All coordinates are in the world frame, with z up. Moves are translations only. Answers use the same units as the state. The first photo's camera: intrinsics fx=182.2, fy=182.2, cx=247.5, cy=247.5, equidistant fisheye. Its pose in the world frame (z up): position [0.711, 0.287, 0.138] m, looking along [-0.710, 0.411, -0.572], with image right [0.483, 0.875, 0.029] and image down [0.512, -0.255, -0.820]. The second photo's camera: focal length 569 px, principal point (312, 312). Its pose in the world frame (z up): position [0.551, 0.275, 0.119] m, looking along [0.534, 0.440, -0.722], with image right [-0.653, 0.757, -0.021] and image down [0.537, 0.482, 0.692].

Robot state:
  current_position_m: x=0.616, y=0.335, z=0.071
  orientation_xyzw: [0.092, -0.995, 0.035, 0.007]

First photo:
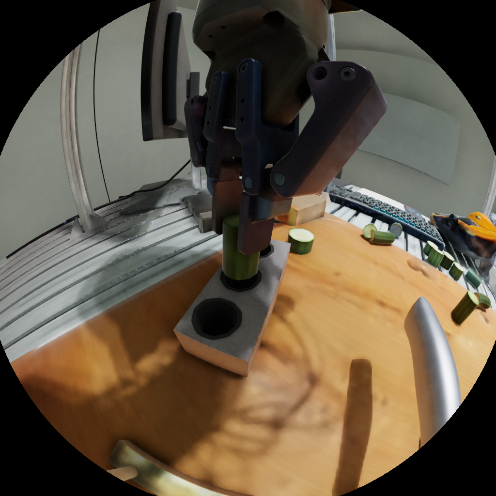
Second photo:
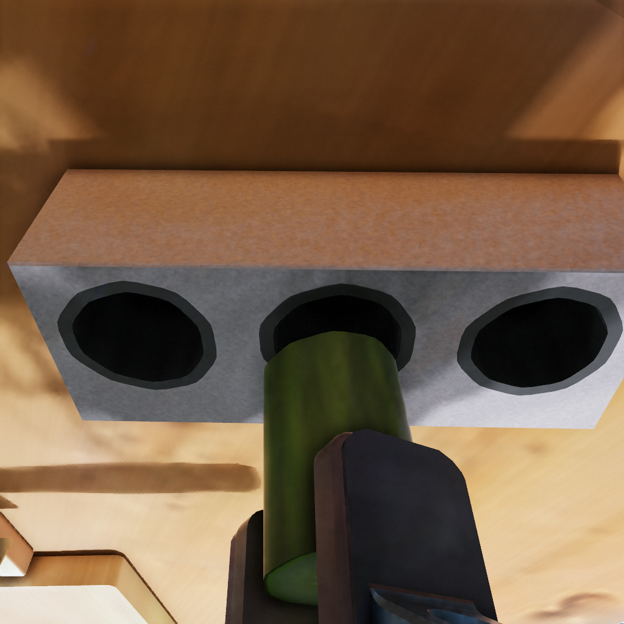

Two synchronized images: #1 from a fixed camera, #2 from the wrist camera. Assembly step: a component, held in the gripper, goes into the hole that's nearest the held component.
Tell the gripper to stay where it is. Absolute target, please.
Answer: x=0.616, y=0.335, z=0.071
